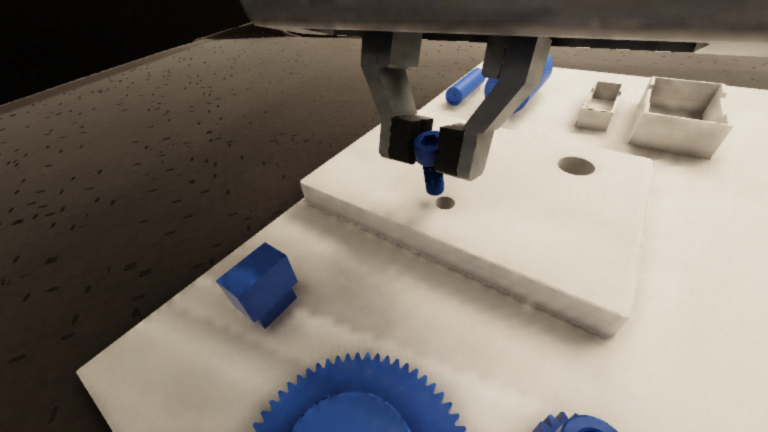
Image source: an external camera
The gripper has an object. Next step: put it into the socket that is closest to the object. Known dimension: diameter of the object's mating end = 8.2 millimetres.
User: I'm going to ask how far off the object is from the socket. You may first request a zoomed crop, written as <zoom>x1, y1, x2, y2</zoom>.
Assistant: <zoom>380, 140, 480, 240</zoom>
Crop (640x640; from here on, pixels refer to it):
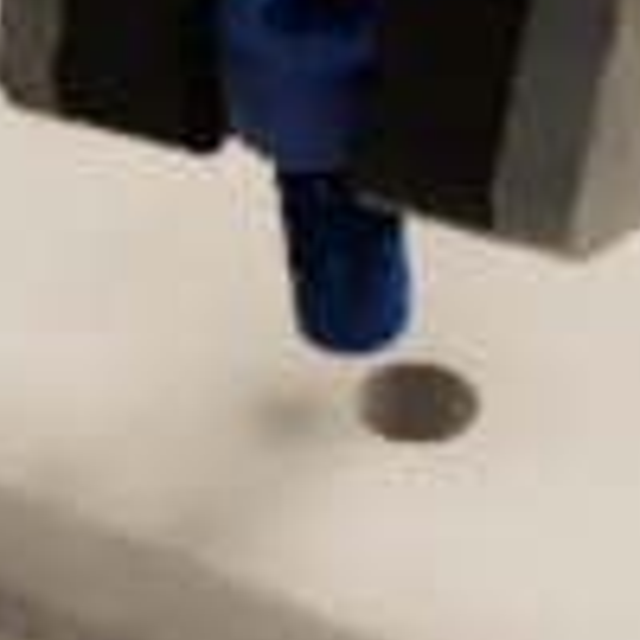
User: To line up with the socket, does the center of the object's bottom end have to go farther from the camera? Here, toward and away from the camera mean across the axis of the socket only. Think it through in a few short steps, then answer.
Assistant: Bottom at (354,318), socket at (414,401)
Gap along the axis ≈ 5.5 mm
Pushed straight in, it lands at (351,378)
Its miss has a component of 20.3 px farther from the camera
Scale that way ≈ 8.72 px/mm
Offset = 20.3 / 8.72 = 2.3 mm
=> no
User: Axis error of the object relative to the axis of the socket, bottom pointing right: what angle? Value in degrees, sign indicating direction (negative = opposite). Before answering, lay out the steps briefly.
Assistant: Bottom at (354,318)
20 mm back along its center line: (329,107)
If it were straight, that would be at (364,73)
The difference has a component of 31.8 px left
At about 15.67 px/mm, that's 31.8 / 15.67 = 2.0 mm
Its back end leans asin(2.0 / 20) = 6° that way, so its bottom points right
=> 6
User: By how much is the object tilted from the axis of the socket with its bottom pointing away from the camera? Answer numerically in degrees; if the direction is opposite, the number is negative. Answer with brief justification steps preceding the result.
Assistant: If it were straight, the object would be seen about 53° from end-on
It's seen about 43° from end-on
Its back end leans 53 - 43 = 10° closer to the camera, so its bottom points farther from the camera
=> 10
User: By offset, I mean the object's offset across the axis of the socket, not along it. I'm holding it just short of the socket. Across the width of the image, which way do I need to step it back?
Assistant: To the right.
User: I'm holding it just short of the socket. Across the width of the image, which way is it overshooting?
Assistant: To the left.
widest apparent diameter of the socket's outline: 127 px
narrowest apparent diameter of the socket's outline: 79 px
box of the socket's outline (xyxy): [351, 362, 477, 441]
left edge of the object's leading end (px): (296,319)
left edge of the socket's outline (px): (351,398)
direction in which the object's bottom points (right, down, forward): [0.20, 0.61, 0.77]
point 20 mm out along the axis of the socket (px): (430,167)
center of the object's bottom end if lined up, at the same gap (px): (418,341)
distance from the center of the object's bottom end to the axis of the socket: 5.2 mm
